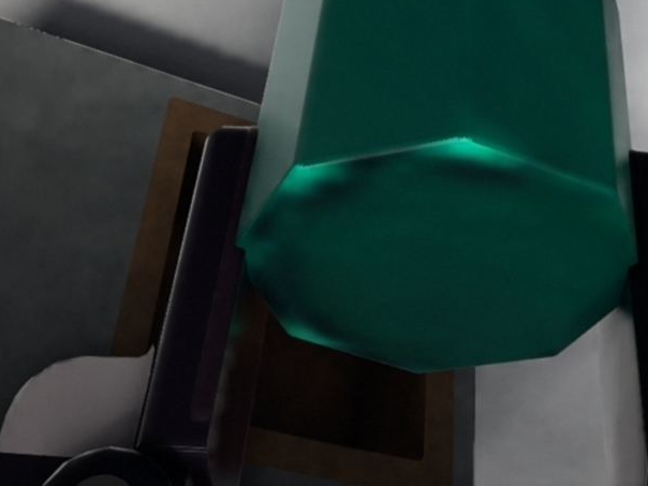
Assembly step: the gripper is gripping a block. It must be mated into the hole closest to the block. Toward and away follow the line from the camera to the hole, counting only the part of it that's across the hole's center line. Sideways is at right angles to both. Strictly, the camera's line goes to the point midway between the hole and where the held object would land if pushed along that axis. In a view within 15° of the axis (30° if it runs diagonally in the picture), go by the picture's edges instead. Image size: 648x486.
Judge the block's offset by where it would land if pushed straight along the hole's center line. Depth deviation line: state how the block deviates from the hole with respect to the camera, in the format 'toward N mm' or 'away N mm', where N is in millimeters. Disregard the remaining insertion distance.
toward 4 mm
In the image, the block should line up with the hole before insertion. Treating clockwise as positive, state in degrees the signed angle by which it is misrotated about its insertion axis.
+2.7°
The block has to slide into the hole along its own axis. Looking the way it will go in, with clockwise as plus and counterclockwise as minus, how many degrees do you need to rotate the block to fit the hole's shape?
-2.7°
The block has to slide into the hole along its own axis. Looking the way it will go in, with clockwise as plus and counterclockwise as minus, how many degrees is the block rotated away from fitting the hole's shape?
+2.7°
